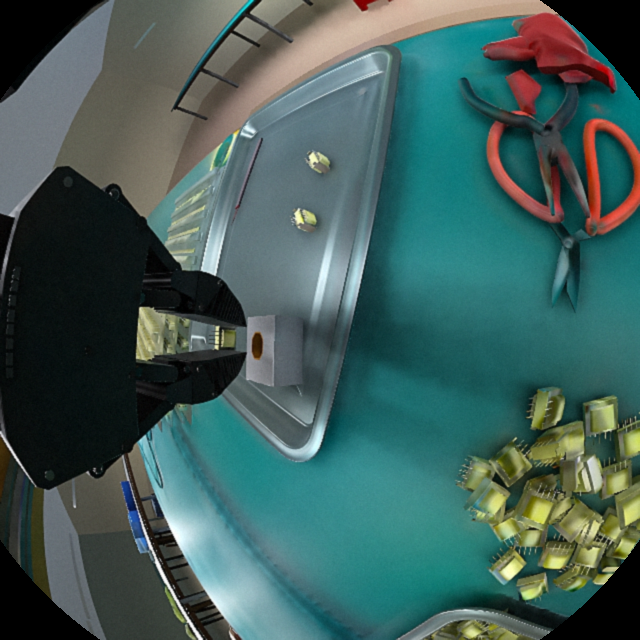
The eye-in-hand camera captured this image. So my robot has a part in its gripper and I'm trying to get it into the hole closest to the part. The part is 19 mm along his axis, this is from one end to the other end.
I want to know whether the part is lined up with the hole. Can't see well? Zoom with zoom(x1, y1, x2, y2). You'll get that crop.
zoom(170, 280, 270, 380)
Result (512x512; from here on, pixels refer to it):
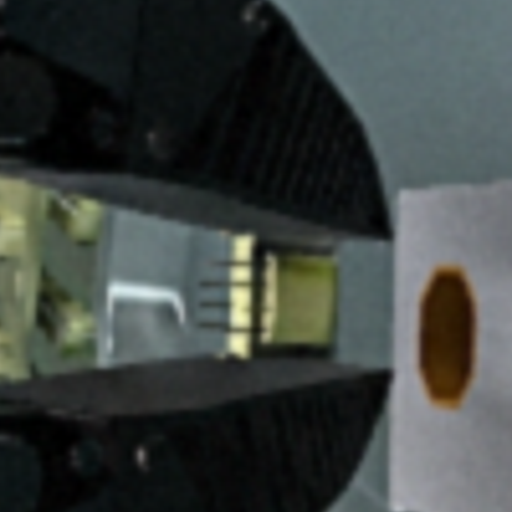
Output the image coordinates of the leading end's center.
(329, 300)
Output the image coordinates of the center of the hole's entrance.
(445, 336)
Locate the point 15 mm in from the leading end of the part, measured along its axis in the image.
(236, 295)
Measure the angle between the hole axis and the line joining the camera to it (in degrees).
57.9°
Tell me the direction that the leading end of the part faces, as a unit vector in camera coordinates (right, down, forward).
[0.68, 0.08, 0.72]
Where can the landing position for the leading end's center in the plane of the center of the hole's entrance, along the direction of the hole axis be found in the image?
(444, 305)
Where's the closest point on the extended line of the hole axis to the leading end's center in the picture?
(330, 333)
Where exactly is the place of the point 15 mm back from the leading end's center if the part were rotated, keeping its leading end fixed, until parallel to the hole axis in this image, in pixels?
(235, 296)
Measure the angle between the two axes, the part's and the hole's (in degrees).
1.4°
